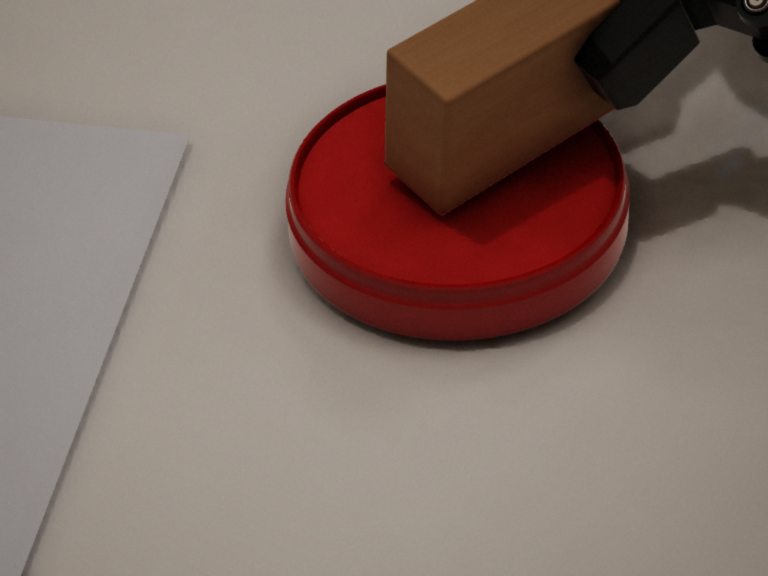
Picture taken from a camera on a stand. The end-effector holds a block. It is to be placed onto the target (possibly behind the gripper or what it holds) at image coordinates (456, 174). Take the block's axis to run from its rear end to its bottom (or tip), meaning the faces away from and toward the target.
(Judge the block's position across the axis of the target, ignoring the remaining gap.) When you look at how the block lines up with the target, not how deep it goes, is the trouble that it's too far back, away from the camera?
Yes
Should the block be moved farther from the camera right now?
No
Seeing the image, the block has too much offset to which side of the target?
The right
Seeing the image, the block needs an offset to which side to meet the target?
The left
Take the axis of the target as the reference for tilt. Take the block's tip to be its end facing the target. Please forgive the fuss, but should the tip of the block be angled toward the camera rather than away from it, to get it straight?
Yes
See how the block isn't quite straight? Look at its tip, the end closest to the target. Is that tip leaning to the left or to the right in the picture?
Left
